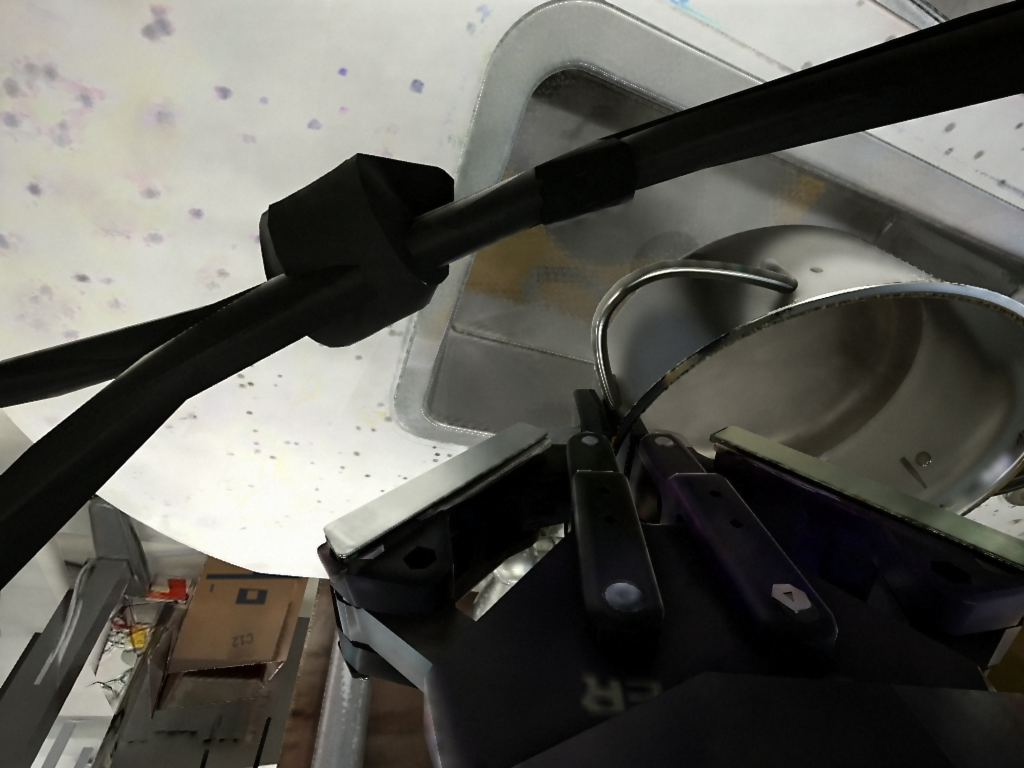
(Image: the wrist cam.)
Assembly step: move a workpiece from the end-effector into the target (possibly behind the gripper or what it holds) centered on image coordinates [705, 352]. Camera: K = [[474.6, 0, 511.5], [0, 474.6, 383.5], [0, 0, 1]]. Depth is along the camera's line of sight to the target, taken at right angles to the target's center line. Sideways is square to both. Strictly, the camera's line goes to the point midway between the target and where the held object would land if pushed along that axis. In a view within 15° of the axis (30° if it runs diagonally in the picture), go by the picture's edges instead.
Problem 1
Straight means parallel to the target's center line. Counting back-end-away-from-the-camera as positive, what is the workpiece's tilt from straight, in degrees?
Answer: -6 degrees
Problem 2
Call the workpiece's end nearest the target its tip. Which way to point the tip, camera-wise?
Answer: Toward the camera.
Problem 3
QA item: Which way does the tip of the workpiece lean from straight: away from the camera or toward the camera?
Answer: The tip leans 6° away from the camera.
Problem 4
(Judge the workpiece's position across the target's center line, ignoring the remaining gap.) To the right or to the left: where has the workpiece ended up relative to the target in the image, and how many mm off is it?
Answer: To the right, 8.2 mm
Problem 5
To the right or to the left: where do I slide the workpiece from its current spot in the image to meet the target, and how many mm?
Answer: To the left, 8.2 mm
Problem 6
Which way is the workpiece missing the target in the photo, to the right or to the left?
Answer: It's missing it to the right.
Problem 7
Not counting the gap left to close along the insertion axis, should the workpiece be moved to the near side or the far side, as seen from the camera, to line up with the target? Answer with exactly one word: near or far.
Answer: far
